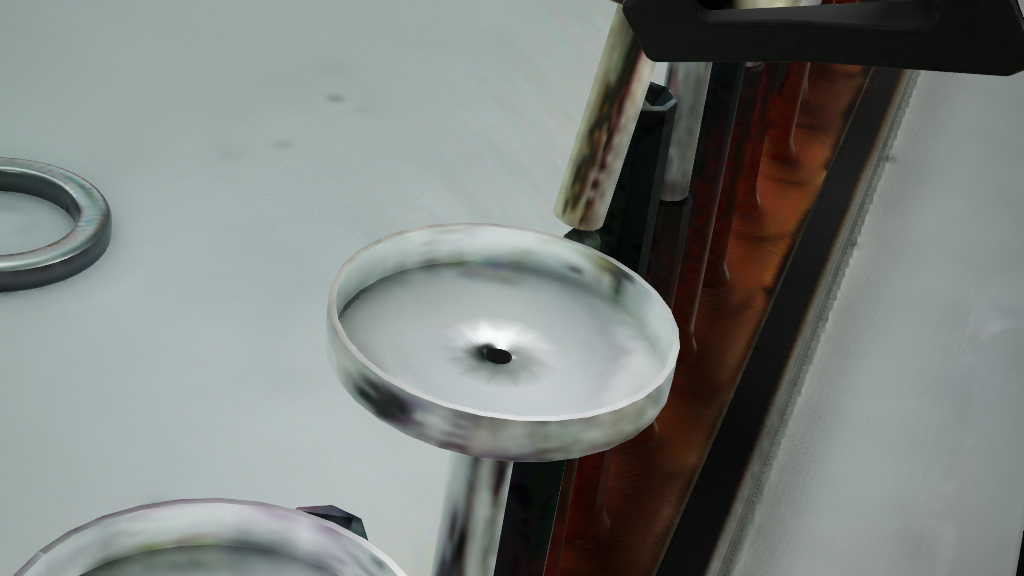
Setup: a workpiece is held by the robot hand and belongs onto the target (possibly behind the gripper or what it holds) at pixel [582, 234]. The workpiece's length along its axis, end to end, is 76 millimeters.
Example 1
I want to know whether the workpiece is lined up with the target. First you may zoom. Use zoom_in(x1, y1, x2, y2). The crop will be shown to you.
zoom_in(500, 100, 670, 270)
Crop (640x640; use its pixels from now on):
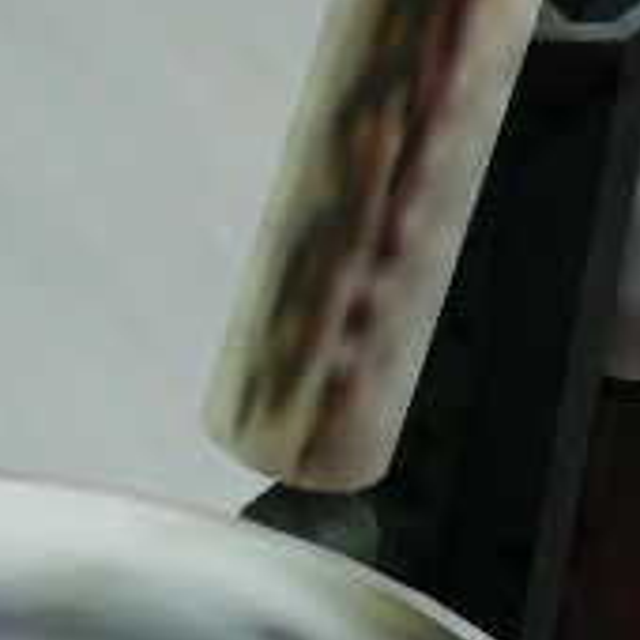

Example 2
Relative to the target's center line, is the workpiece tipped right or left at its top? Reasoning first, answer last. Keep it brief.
Bottom at (294, 438)
30 mm back along its center line: (427, 25)
If it were straight, that would be at (360, 13)
The difference has a component of 67.9 px right
At about 16.32 px/mm, that's 67.9 / 16.32 = 4.2 mm
Its top leans asin(4.2 / 30) = 8° that way, so its bottom points left
So: right

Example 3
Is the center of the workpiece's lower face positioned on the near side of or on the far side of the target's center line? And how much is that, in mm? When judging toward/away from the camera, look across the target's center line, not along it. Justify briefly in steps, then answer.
Bottom at (294, 438), target at (311, 507)
Gap along the axis ≈ 3.4 mm
Pushed straight on, it lands at (287, 484)
Its miss has a component of 19.1 px to the far side
Scale that way ≈ 7.68 px/mm
Offset = 19.1 / 7.68 = 2.5 mm
So: 2.5 mm to the far side

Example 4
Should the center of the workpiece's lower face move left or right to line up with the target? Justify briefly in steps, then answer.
Bottom at (294, 438), target at (311, 507)
Gap along the axis ≈ 3.4 mm
Pushed straight on, it lands at (287, 484)
Its miss has a component of 26.9 px left
Scale that way ≈ 15.78 px/mm
Offset = 26.9 / 15.78 = 1.7 mm
So: right

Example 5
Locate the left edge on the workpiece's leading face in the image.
(200, 411)

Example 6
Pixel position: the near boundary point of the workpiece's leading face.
(287, 484)

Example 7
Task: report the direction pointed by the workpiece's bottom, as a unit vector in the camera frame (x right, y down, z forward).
[-0.25, 0.83, 0.50]
